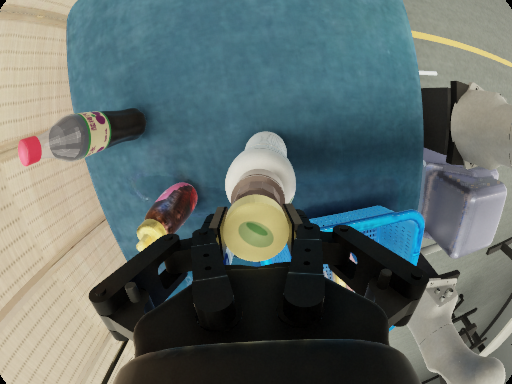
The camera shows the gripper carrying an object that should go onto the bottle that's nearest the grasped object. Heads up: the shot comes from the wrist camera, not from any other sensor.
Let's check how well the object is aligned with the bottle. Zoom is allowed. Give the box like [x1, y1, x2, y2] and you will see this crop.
[200, 160, 300, 260]
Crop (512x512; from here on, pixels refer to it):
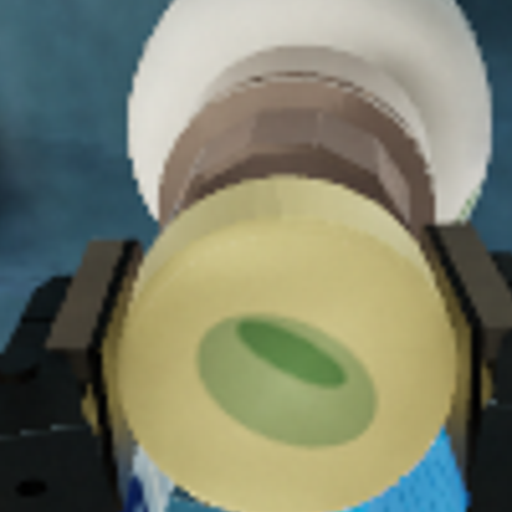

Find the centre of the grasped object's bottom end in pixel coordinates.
(284, 320)

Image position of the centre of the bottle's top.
(288, 258)

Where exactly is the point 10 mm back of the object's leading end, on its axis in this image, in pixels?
(286, 353)

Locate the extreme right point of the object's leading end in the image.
(433, 338)

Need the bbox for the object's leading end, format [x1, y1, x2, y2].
[132, 173, 436, 451]

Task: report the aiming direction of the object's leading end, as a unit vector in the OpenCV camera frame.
[-0.02, -0.27, 0.96]

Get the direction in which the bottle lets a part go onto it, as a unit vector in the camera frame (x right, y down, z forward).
[0.08, -0.37, 0.93]

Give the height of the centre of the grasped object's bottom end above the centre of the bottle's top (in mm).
9.7

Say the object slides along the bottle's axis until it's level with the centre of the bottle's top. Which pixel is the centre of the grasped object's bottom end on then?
(289, 285)

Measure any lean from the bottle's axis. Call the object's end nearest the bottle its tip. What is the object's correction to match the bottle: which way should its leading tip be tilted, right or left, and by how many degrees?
Right, 5 degrees

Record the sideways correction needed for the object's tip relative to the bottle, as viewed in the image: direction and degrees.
Right, 5°

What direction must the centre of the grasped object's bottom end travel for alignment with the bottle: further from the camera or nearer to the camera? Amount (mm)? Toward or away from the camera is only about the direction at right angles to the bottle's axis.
4.1 mm nearer

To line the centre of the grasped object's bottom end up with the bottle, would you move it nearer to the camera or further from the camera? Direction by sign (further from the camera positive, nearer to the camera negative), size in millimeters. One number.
-4.1

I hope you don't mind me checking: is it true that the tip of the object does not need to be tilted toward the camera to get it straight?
No

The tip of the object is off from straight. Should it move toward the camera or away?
toward

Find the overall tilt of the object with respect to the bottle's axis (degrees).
8
